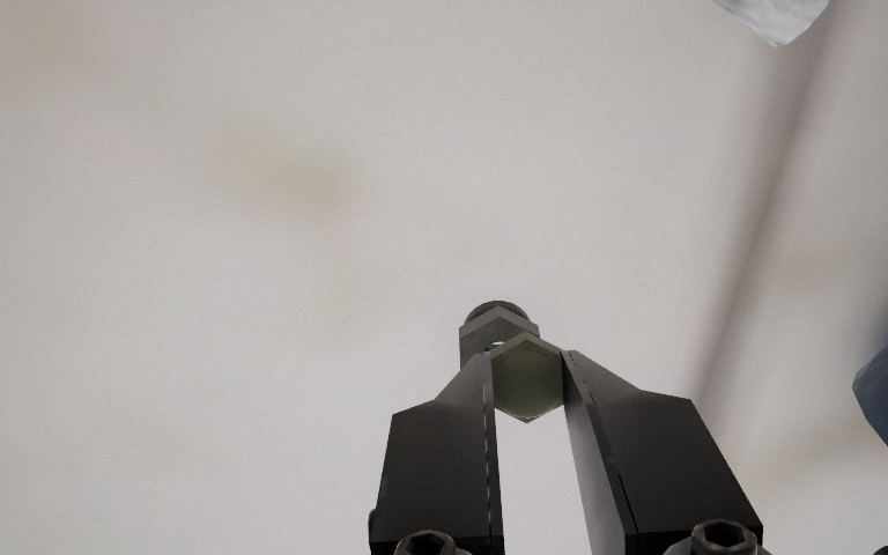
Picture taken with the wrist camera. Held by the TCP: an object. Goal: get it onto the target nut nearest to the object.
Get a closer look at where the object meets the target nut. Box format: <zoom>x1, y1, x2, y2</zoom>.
<zoom>420, 240, 630, 450</zoom>
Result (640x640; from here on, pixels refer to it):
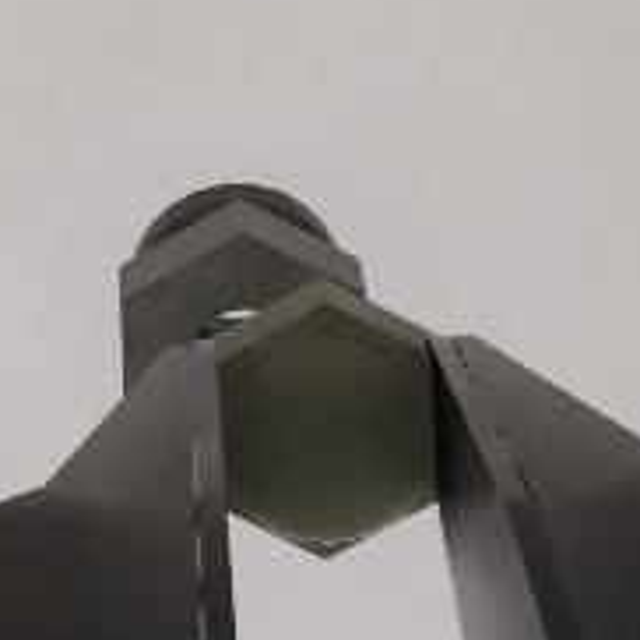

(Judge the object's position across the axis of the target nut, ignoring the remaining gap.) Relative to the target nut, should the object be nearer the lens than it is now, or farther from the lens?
Farther

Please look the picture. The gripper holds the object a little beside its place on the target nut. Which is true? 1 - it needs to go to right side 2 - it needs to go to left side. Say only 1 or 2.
2

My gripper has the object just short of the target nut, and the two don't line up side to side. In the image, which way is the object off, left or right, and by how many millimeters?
Right, 3.8 mm

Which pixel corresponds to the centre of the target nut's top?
(246, 367)

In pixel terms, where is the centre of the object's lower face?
(320, 398)

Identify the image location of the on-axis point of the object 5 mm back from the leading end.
(327, 442)

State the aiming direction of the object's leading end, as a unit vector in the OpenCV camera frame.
[0.02, -0.35, 0.94]

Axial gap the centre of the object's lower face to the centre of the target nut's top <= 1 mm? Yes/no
no

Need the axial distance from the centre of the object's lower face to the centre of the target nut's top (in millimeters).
8.3

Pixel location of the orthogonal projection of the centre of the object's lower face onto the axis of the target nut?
(253, 436)

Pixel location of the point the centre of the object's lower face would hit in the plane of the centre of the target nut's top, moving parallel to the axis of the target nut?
(309, 331)
